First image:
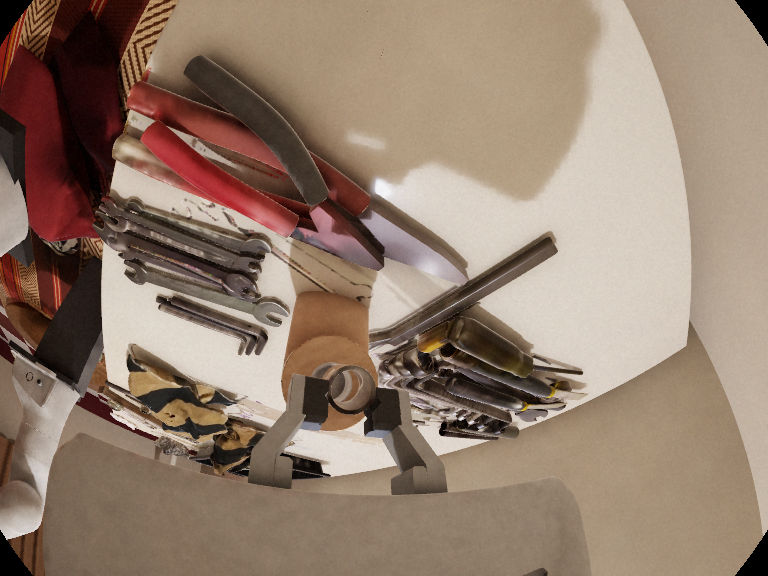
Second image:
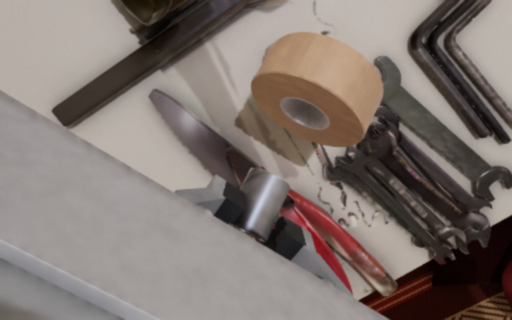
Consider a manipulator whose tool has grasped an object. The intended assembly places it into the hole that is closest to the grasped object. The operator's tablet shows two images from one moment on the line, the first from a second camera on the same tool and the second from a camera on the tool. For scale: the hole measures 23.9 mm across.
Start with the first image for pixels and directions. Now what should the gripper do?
Tilt the object's tail end 3° to the right, pivoting on its leading end. Shift the object 2.0 mm toward the bottom of the picture. Then slide it straight in.
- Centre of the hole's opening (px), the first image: [331, 384]
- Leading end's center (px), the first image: [342, 385]
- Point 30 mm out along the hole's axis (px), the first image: [341, 388]
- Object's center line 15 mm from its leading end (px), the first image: [347, 387]
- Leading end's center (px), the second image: [270, 177]
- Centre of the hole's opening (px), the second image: [304, 114]
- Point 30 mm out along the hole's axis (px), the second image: [274, 168]
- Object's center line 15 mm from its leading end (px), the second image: [256, 207]
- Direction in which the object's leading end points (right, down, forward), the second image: [0.43, -0.87, 0.25]
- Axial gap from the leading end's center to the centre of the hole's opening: 34.5 mm
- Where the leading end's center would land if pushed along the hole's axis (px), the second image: [303, 116]
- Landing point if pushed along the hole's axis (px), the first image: [330, 380]
